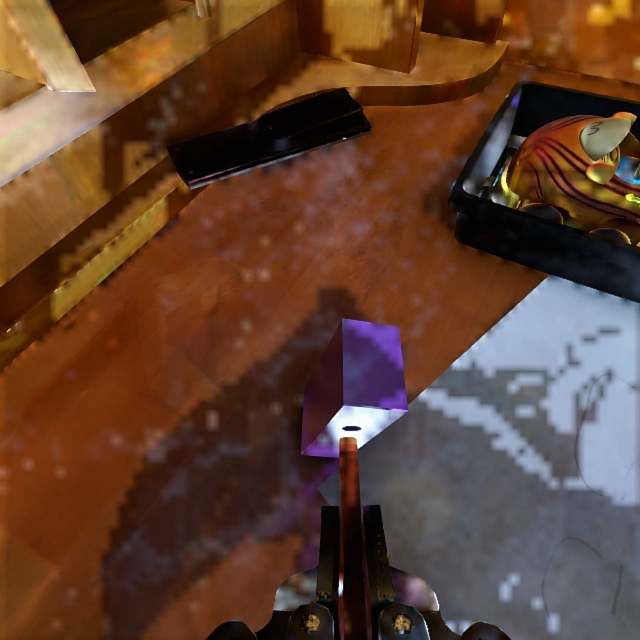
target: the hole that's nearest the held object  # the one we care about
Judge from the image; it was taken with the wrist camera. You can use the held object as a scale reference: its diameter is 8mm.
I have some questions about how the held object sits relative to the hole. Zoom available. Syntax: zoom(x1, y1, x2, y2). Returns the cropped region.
zoom(270, 400, 380, 510)
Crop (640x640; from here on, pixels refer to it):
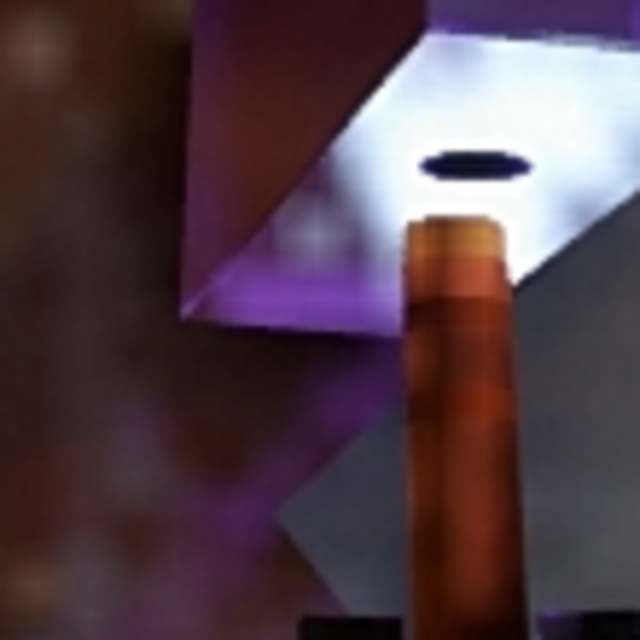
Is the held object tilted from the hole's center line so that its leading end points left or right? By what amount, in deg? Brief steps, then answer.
Leading end at (454, 225)
20 mm back along its center line: (465, 518)
If it were straight, that would be at (460, 517)
The difference has a component of 5.3 px right
At about 14.46 px/mm, that's 5.3 / 14.46 = 0.4 mm
Its rear end leans asin(0.4 / 20) = 1° that way, so its leading end points left
Answer: Left, 1 degree
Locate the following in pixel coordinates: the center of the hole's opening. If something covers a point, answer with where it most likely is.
(475, 166)
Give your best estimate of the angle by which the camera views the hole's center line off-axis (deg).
74 degrees
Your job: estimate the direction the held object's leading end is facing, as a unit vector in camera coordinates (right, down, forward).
[0.00, -0.85, 0.53]
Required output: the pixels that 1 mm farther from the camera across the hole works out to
3.9
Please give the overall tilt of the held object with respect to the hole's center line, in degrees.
1 degree
